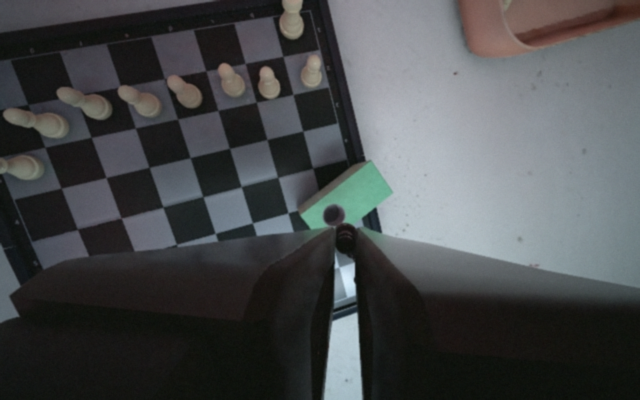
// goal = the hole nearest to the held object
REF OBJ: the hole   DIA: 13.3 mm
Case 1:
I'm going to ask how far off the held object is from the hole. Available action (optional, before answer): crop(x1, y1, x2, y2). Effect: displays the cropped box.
crop(320, 170, 420, 270)
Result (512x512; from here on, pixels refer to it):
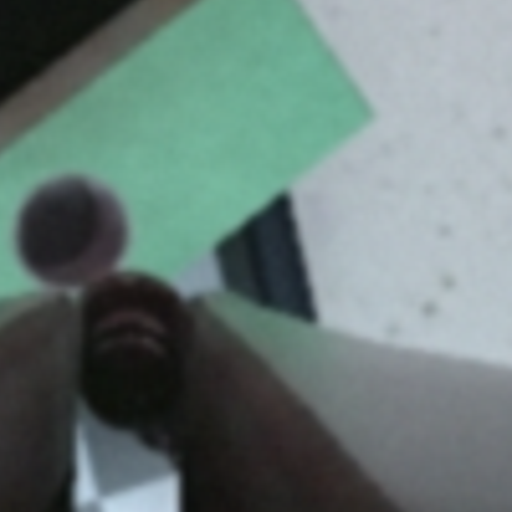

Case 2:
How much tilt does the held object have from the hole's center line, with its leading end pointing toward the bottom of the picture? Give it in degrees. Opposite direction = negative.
2

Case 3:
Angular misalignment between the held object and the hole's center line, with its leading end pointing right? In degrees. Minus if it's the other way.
15

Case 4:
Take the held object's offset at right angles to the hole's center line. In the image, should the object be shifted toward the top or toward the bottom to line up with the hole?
Toward the top

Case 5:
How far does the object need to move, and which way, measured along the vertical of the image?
5 mm toward the top

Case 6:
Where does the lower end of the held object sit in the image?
(129, 332)

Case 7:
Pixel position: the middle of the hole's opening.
(72, 234)

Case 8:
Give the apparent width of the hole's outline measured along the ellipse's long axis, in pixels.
111

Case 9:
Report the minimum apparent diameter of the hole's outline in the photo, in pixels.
107

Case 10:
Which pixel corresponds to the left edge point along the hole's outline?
(17, 235)

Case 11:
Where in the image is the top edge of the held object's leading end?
(129, 269)

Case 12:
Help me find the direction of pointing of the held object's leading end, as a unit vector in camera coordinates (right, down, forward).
[0.12, -0.04, 0.99]

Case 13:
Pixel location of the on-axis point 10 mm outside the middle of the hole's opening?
(91, 248)

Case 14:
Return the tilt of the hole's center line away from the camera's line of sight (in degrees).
15

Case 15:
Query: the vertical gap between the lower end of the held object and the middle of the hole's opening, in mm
27

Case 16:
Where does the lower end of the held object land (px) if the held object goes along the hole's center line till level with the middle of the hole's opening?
(69, 278)
